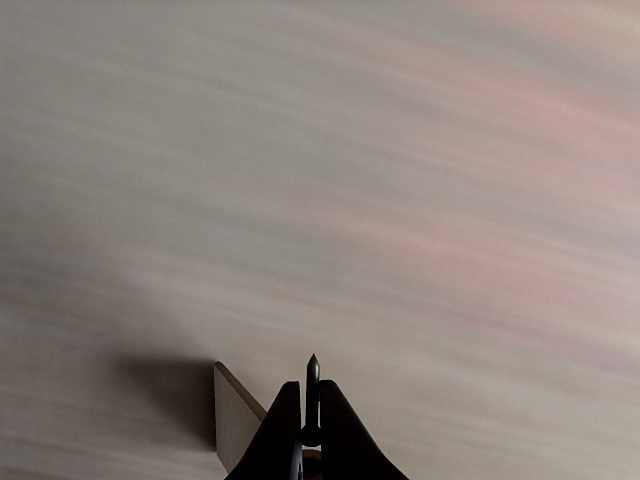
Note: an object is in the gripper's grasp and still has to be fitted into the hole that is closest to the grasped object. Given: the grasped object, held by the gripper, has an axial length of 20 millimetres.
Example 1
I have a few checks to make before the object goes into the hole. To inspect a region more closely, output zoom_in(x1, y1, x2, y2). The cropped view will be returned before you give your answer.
zoom_in(210, 280, 410, 480)
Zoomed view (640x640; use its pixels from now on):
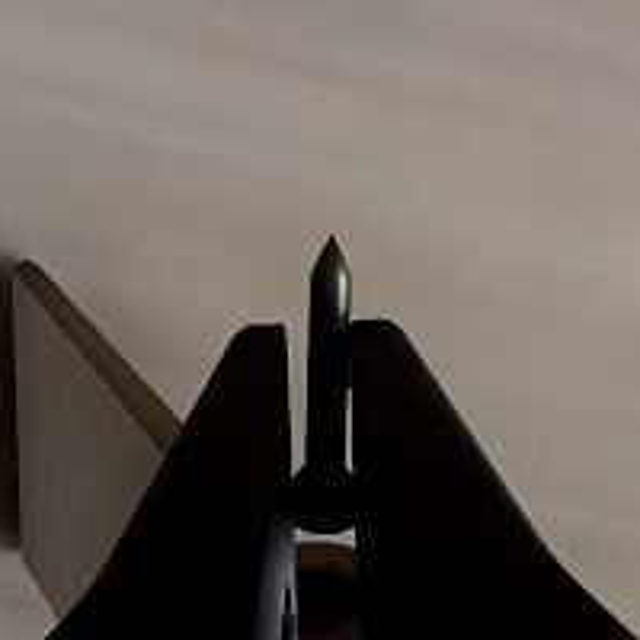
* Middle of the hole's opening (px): (316, 600)
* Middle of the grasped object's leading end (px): (323, 507)
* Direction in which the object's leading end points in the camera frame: [-0.03, 0.97, 0.23]
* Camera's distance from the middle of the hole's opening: 12.4 cm
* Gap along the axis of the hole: 9 mm
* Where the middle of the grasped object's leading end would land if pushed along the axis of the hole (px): (321, 619)

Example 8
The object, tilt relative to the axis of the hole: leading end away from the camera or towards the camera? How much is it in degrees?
Towards, 1°

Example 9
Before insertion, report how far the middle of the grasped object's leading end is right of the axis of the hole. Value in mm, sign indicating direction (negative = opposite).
0
